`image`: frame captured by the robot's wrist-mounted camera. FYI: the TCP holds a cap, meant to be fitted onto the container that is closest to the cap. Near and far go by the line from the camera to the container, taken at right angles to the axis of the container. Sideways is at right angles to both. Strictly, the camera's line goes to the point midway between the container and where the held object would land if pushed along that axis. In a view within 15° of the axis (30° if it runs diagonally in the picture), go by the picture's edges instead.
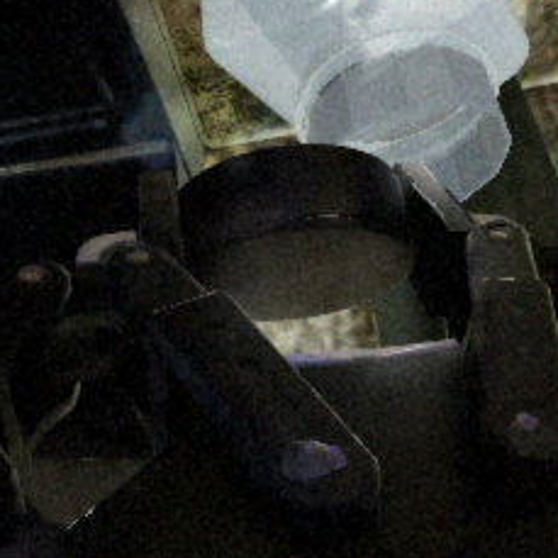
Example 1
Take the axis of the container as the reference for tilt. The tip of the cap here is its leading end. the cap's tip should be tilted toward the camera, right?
no
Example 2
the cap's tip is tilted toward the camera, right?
yes
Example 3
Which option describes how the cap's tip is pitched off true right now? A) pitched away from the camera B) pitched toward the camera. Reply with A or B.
B
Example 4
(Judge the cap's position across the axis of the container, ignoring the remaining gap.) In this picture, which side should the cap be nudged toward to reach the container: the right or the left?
It should be nudged toward the right.
